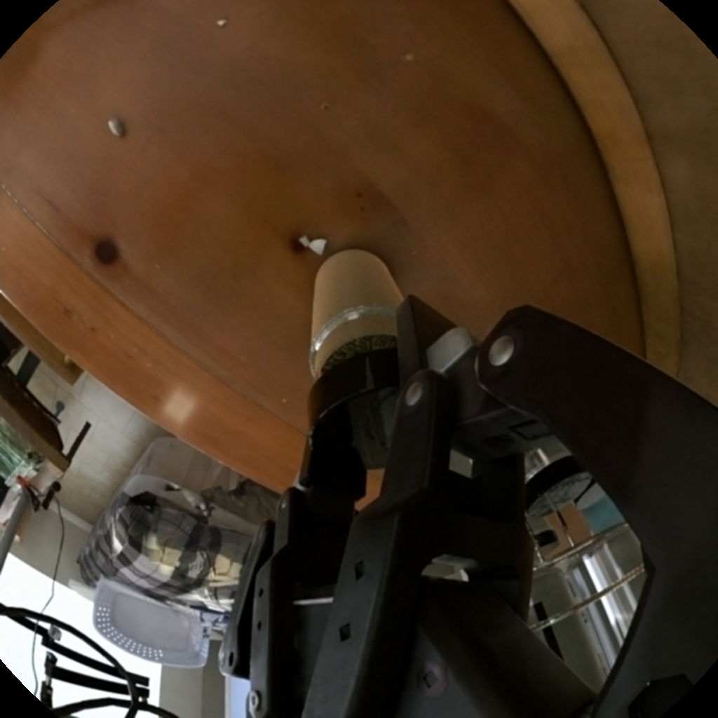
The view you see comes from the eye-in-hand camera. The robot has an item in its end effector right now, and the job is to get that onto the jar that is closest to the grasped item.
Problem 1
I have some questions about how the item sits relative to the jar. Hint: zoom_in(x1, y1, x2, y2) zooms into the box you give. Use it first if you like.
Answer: zoom_in(280, 270, 520, 510)
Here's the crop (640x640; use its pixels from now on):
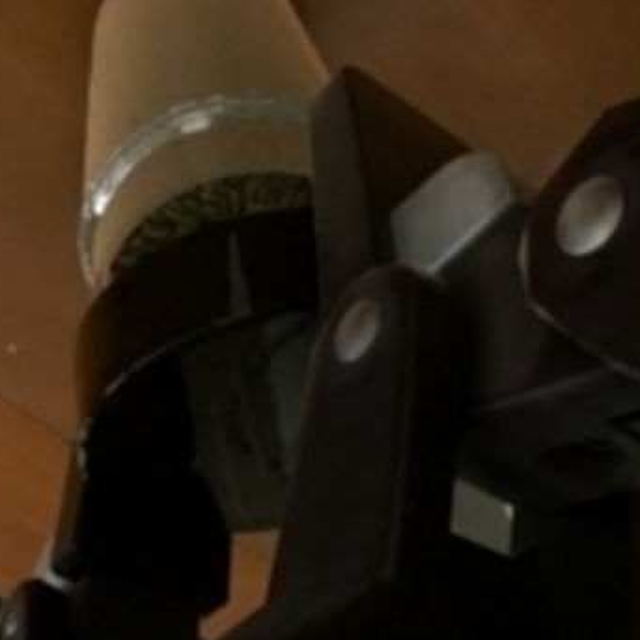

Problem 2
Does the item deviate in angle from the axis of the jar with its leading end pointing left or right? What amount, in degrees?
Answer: Left, 1 degree

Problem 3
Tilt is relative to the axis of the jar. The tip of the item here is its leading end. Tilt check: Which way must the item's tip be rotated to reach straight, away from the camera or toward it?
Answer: The tip must be rotated 11° away from the camera.

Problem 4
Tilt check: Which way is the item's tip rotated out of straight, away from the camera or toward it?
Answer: The tip is rotated 11° toward the camera.

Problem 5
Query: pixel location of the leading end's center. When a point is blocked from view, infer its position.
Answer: (267, 350)

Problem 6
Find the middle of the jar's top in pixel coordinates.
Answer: (253, 303)

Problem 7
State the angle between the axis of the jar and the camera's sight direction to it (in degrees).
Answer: 39 degrees

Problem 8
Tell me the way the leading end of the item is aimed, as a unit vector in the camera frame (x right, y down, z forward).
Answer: [-0.15, -0.69, 0.70]

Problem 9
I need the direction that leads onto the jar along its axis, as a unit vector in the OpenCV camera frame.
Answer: [-0.10, -0.56, 0.82]

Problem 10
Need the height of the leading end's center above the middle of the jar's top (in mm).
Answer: 9.1 mm

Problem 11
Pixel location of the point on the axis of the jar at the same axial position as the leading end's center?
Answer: (264, 352)

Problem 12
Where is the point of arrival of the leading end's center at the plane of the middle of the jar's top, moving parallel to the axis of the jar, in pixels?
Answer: (256, 301)

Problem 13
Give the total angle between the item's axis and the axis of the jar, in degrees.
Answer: 11 degrees
